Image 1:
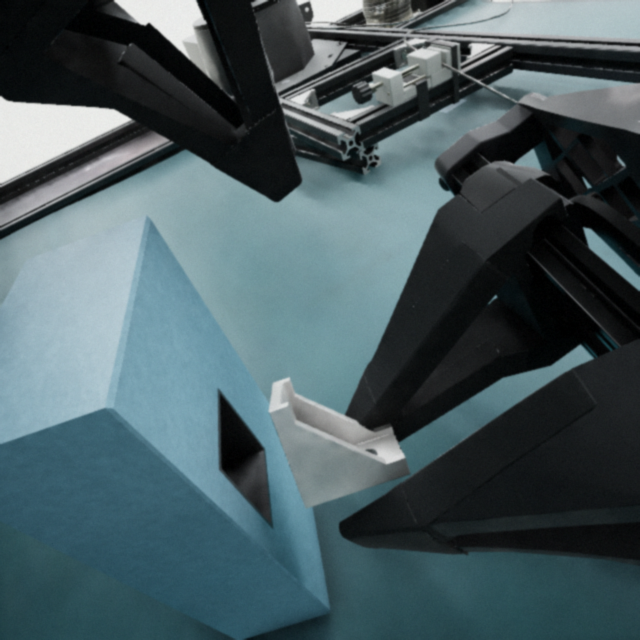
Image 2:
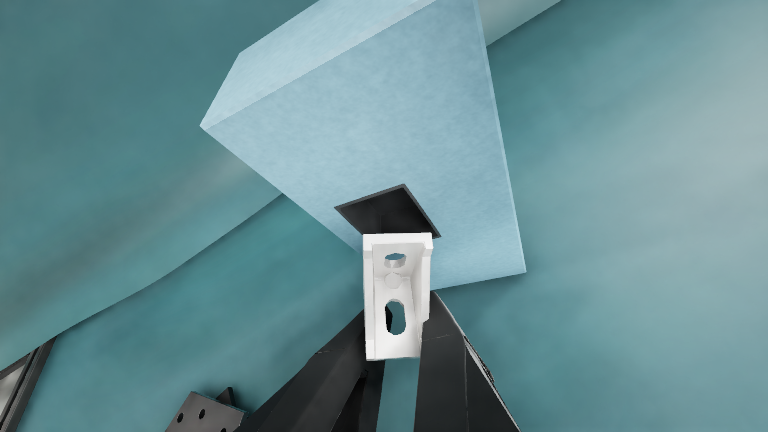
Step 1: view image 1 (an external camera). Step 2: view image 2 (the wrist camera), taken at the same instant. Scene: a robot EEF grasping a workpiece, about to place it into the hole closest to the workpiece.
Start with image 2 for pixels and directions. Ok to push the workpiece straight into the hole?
Not yet. Turn the workpiece 28 degrees counterclockwise, as seen from its tail end. Then guide it straight in.
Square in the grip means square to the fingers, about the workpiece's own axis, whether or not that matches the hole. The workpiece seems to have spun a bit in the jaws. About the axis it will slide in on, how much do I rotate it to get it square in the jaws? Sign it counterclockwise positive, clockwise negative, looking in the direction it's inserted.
29°
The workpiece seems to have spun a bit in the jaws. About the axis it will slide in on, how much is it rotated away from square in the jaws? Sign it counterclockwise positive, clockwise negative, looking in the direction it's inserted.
-29°
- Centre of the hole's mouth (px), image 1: (245, 458)
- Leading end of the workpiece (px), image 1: (288, 442)
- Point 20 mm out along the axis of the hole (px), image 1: (317, 434)
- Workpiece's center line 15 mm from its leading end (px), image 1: (342, 424)
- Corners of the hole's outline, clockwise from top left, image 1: (219, 390), (263, 449), (271, 523), (221, 471)
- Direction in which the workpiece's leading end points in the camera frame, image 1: [-0.95, 0.31, 0.03]
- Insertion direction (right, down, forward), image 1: [-0.94, 0.33, 0.06]
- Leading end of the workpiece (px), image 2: (393, 255)
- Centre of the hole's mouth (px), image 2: (391, 223)
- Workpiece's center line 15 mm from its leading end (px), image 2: (397, 303)
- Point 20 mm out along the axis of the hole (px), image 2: (393, 279)
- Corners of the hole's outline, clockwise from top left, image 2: (336, 209), (405, 186), (438, 235), (381, 250)
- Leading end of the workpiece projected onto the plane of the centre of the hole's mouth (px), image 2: (392, 222)
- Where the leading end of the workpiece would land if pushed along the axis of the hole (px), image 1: (245, 456)
